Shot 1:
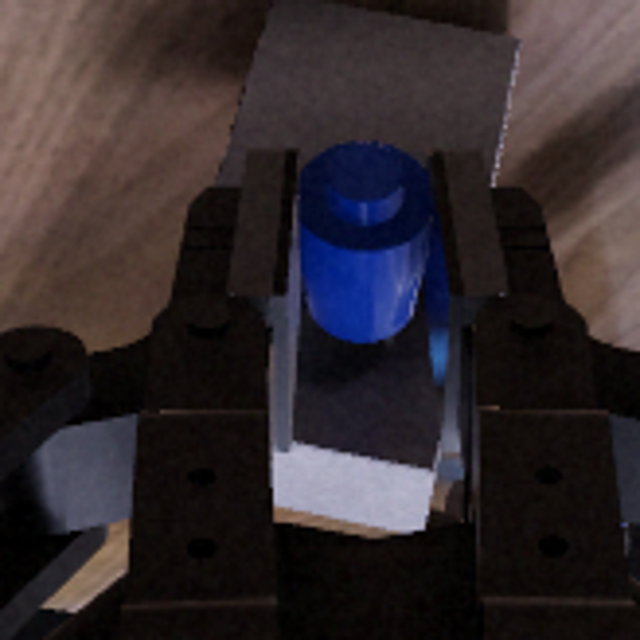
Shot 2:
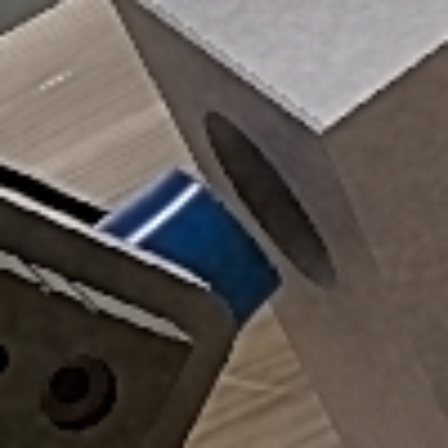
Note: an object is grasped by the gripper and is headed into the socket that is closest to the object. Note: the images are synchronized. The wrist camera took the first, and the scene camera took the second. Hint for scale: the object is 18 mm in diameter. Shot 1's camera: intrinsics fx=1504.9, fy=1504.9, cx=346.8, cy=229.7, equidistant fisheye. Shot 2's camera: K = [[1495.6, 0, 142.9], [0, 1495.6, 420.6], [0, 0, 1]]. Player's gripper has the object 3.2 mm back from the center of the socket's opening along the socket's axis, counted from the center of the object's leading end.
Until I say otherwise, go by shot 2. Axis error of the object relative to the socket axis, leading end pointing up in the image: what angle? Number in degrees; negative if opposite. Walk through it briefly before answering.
Leading end at (229, 224)
10 mm back along its center line: (151, 296)
If it were straight, that would be at (144, 286)
The difference has a component of 12.5 px down in the image
At about 10.59 px/mm, that's 12.5 / 10.59 = 1.2 mm
Its tail end leans asin(1.2 / 10) = 7° that way, so its leading end points up in the image
Final answer: 7

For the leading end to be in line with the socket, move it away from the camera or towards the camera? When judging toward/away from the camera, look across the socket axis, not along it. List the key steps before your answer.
Shot 2: leading end at (229, 224), socket at (269, 202)
Shot 1: leading end at (361, 297), socket at (325, 319)
Let g be the gap along the axis, d the offset away from shot 2's camera, and s the offset downward in shot 2
s ≈ -0.6 mm
In shot 2 it looks 4.3 mm out along the axis: 0.98 g + 0.21 d = 4.3
In shot 1 it looks 5.1 mm across the axis (right is positive): 0.9 d - 0.44 s = 5.1
Solving: g = 3.2 mm, d = 5.4 mm
Final answer: Towards

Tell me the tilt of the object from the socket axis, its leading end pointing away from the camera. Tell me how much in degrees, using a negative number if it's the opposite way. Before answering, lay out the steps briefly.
If it were straight, the object would be seen about 80° from end-on
It's seen about 83° from end-on
Its tail end leans 83 - 80 = 3° away from the camera, so its leading end points towards the camera
Final answer: -3
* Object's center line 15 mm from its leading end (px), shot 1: (363, 234)
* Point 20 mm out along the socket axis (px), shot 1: (325, 253)
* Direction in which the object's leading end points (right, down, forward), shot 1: [-0.01, 0.59, 0.81]
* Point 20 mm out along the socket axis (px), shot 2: (93, 331)
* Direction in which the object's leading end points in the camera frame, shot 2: [0.73, -0.68, -0.01]
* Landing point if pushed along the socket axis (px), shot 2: (256, 204)
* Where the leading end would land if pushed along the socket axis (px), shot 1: (361, 307)
